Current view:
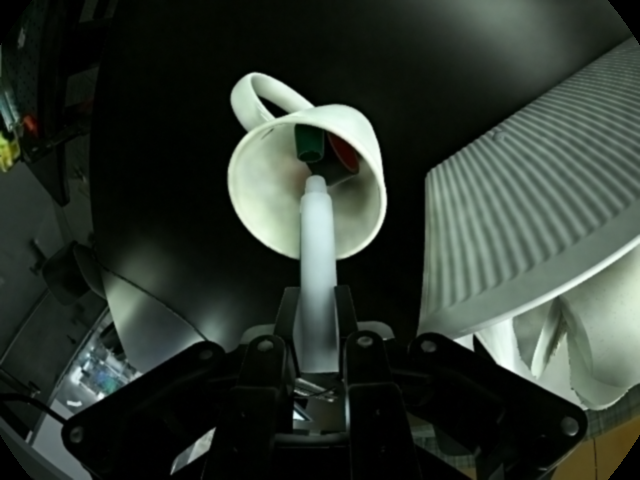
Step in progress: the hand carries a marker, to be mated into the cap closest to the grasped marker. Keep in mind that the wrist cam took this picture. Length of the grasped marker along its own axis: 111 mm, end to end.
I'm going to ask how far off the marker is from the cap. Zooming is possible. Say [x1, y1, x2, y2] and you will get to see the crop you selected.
[240, 120, 370, 250]
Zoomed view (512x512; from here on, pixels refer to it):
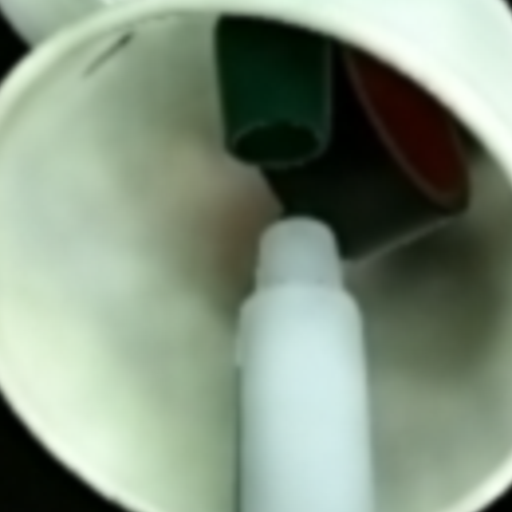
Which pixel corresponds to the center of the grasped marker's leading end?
(297, 204)
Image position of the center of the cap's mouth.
(277, 144)
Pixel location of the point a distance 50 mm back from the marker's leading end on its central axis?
(304, 499)
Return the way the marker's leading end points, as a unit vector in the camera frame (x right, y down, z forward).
[-0.03, -0.90, 0.44]
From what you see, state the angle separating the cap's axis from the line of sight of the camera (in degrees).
62.0°
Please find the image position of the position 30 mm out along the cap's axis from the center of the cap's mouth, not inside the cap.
(282, 327)
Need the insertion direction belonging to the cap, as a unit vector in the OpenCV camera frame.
[-0.04, -0.99, 0.16]
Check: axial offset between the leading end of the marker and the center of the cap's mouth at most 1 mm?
no
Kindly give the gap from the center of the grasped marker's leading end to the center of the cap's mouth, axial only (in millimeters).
9 mm
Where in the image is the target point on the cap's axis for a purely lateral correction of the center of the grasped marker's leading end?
(278, 195)
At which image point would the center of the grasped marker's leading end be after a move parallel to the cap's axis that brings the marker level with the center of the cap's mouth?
(295, 154)
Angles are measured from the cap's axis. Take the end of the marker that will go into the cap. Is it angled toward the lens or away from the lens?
Away from the lens
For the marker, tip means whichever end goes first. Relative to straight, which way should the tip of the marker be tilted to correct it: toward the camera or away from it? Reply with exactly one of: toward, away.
toward
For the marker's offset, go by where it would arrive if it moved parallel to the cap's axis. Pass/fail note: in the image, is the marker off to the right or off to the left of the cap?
Off to the right
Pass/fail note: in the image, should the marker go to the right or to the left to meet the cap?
To the left
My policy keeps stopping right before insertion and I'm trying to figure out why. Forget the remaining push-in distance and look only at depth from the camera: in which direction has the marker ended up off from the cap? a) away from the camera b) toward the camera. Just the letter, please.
a
